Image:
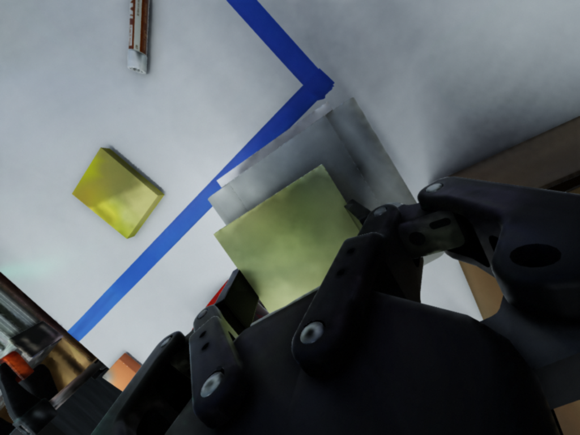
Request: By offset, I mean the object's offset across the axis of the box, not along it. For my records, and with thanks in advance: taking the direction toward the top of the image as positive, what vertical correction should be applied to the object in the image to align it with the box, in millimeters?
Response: +15.8 mm

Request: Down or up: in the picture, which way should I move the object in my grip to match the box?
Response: up

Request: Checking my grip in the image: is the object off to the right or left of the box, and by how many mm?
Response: Left, 12.1 mm

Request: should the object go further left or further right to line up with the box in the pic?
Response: further right
